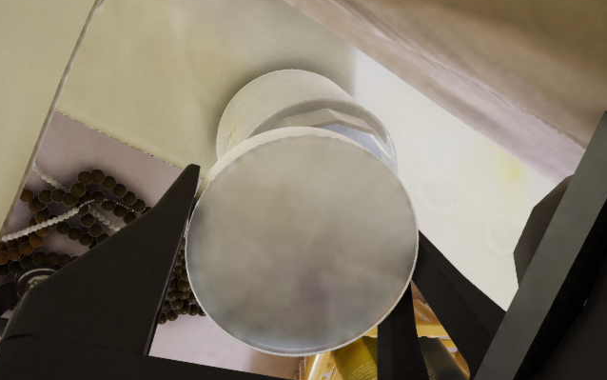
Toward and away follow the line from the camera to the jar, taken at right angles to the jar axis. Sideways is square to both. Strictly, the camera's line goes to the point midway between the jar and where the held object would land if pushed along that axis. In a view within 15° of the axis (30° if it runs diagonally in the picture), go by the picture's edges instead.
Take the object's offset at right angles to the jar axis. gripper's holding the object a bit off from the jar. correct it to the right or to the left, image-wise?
to the right
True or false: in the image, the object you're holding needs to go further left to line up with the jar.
False
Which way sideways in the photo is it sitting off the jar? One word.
left
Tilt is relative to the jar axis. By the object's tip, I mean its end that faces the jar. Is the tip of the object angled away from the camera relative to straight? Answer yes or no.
yes
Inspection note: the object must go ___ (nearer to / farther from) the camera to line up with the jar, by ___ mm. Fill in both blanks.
Farther from, 11.0 mm
